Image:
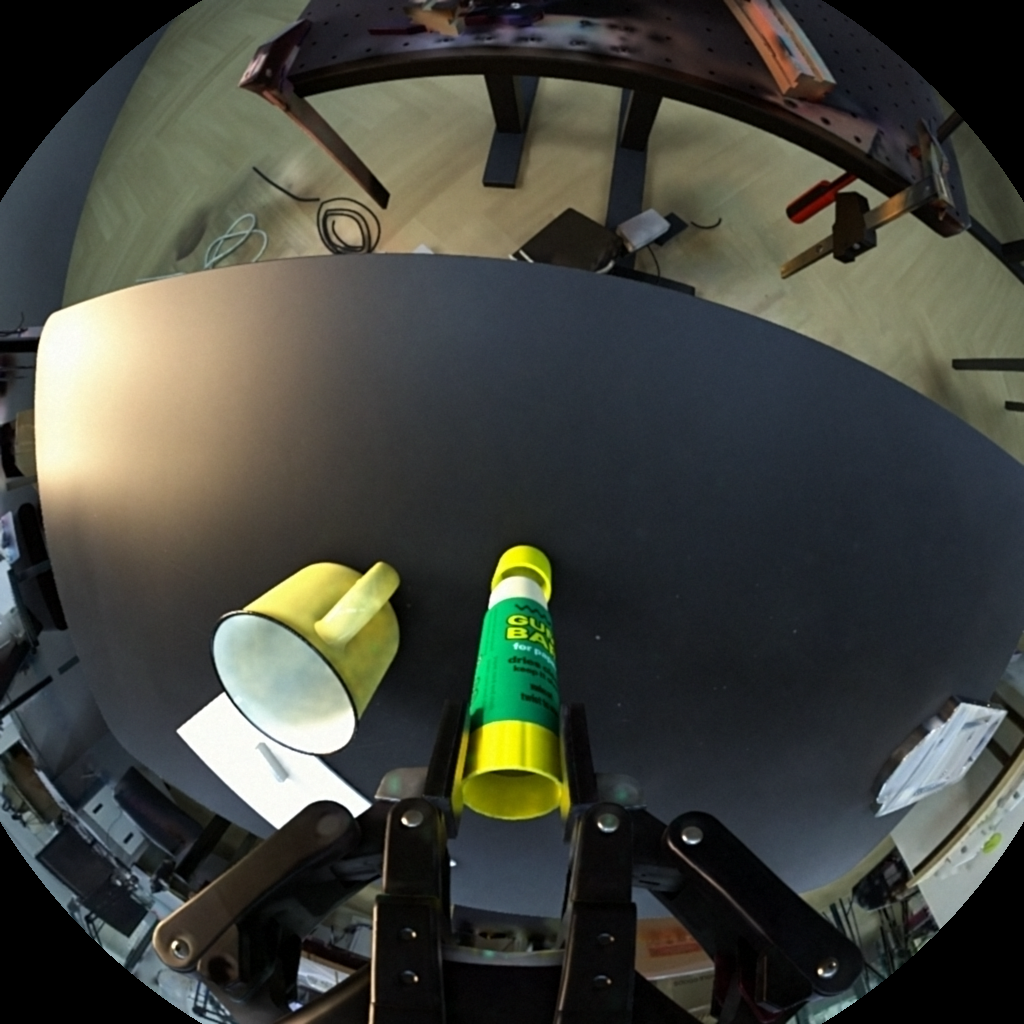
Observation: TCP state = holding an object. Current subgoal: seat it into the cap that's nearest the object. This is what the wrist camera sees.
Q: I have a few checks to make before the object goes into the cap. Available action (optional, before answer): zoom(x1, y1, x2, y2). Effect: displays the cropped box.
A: zoom(420, 480, 690, 750)
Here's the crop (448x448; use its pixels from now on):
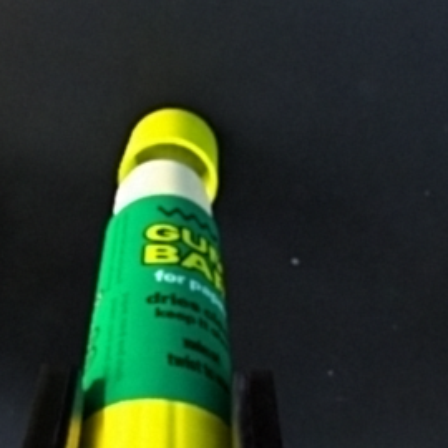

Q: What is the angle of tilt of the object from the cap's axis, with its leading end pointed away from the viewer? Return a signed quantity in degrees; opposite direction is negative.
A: -4

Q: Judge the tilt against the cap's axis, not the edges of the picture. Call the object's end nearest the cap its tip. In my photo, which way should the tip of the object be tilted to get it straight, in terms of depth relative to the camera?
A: Away from the camera

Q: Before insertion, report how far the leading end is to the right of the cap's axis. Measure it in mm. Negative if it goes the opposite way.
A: 0

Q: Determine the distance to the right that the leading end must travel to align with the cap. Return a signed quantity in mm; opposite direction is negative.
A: 0

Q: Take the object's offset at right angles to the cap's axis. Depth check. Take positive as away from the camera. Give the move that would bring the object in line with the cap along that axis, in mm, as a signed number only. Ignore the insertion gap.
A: +2

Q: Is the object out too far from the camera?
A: No

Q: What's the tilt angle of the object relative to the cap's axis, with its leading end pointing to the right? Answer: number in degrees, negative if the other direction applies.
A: -4

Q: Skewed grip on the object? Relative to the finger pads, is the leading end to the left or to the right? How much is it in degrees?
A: 0 deg
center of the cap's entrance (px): (167, 183)
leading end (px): (163, 196)
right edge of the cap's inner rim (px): (211, 190)
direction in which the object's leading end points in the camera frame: [0.03, -0.32, 0.95]
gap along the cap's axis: 12 mm
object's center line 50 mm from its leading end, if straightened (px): (145, 291)
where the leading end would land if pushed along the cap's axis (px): (166, 178)
